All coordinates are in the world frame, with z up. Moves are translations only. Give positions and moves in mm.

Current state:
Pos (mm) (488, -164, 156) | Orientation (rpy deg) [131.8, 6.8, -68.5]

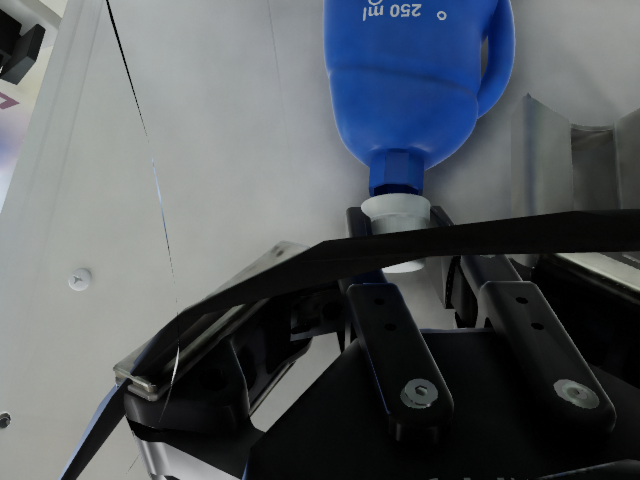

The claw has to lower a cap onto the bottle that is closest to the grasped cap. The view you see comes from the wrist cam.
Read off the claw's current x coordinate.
488

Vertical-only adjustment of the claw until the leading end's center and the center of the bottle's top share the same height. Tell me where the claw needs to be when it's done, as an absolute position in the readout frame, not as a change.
(488, -164, 154)
